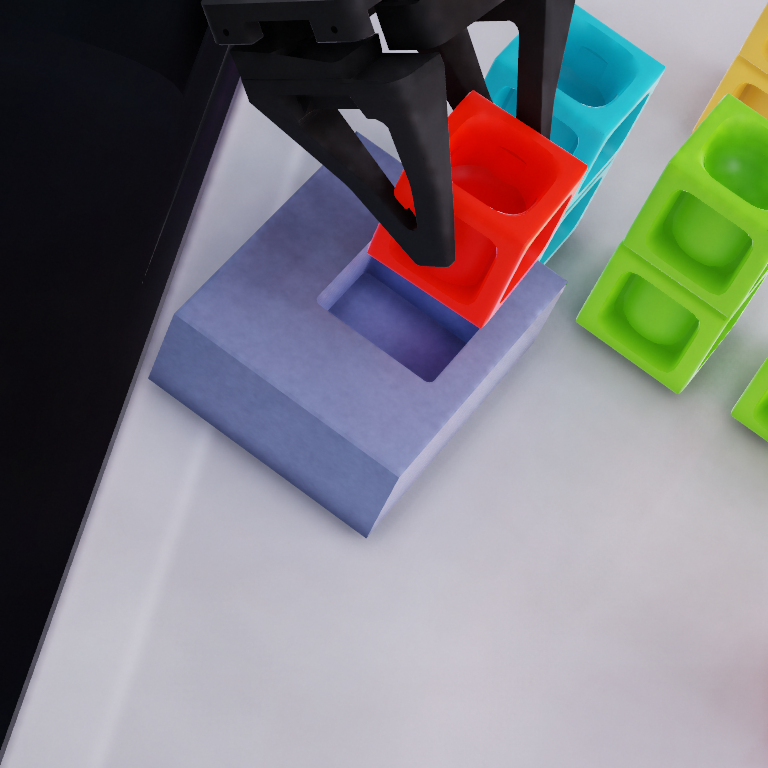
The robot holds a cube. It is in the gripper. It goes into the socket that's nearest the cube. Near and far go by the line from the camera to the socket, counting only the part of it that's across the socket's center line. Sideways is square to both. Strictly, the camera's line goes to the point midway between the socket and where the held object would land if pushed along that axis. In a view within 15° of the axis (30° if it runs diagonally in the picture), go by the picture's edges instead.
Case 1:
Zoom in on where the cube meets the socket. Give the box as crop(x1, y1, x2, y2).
crop(220, 0, 690, 470)
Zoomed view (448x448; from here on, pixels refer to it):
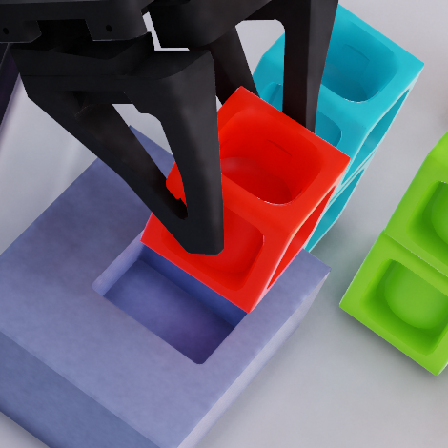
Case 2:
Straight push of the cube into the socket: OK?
No. Move the cube 6.2 mm left and 6.0 mm to the near side. Then push it straight in.
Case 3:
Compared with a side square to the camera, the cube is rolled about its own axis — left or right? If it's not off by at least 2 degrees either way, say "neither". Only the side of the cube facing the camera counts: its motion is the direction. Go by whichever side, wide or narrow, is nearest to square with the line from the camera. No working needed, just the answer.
Left
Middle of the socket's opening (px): x=180, y=287
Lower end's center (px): x=224, y=240
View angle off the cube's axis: 42 degrees
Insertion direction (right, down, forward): [-0.29, 0.57, 0.77]
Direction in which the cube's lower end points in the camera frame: [-0.28, 0.57, 0.77]
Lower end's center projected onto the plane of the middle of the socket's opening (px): x=202, y=284
